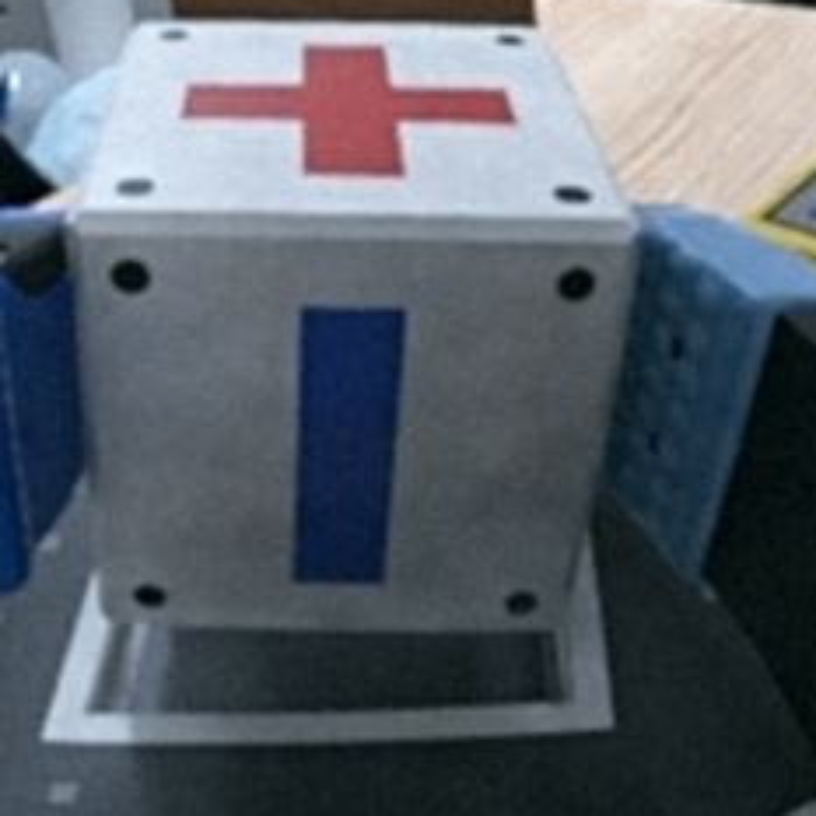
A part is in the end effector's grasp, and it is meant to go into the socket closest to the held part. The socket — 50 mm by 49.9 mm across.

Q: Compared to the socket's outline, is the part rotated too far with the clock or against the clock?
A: against
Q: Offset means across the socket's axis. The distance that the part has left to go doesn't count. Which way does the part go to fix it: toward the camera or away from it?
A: Toward the camera, 4.1 mm.
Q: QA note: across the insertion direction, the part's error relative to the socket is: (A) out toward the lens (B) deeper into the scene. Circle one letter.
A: B
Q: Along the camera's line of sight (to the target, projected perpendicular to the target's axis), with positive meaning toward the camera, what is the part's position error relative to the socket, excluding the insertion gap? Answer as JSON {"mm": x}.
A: {"mm": -4.1}
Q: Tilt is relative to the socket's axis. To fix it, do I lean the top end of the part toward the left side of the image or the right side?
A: Left side
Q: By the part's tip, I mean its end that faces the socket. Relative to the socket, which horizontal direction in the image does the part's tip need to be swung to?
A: Right
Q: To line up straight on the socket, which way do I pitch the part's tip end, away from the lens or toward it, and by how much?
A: Toward the lens, 2°
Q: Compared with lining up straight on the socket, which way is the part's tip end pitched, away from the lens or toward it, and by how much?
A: Away from the lens, 2°
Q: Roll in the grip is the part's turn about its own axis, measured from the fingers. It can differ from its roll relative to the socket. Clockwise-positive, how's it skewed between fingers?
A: +3°
